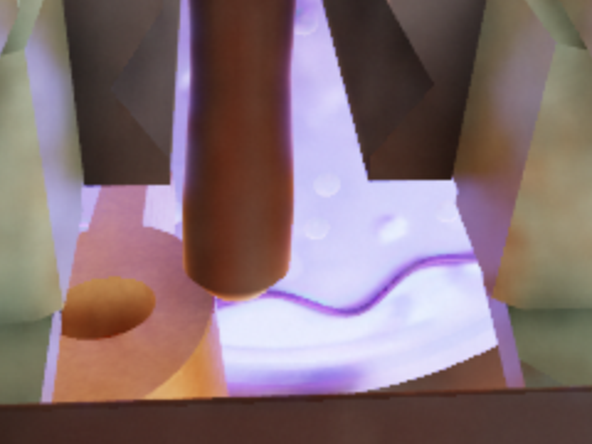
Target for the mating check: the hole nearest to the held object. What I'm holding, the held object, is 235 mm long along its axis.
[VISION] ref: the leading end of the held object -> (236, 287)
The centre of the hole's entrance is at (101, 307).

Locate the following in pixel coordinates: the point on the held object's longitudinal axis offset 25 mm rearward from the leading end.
(238, 185)
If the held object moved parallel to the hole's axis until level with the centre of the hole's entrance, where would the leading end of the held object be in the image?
(237, 297)
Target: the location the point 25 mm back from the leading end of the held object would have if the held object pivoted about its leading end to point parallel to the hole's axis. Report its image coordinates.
(223, 181)
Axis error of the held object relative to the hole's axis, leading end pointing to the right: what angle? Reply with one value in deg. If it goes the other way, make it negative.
-5
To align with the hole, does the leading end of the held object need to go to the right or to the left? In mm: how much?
24.6 mm left
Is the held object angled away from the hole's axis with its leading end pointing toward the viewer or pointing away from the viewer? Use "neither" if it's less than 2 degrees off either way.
Away
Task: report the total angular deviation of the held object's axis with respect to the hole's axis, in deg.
6
